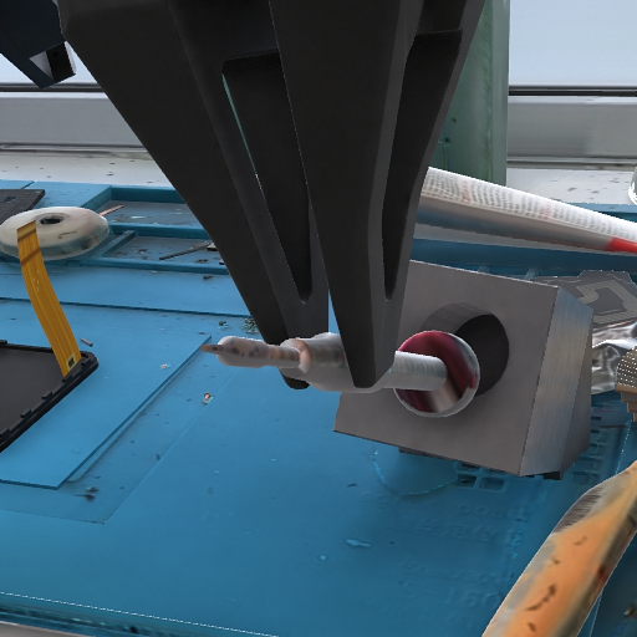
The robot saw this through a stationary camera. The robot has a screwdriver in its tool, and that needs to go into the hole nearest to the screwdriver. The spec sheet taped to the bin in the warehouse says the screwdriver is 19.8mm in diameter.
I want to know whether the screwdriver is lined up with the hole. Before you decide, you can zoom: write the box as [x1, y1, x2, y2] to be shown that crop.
[320, 250, 570, 500]
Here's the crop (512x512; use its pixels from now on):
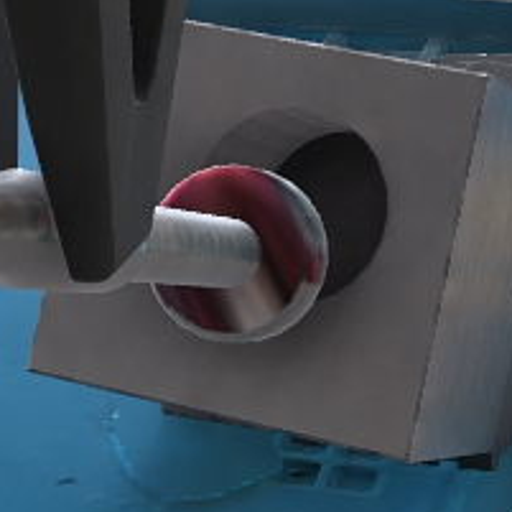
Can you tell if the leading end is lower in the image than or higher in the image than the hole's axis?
lower
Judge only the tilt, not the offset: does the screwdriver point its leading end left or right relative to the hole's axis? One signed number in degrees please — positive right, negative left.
-0.2
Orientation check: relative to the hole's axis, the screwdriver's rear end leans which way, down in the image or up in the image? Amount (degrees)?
down, 1.1 degrees
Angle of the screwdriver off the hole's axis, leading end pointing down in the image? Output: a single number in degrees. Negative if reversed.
-1.1
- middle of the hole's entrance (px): (289, 205)
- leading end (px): (244, 254)
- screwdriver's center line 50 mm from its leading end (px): (108, 239)
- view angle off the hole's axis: 14.8 degrees
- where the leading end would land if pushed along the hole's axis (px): (255, 257)
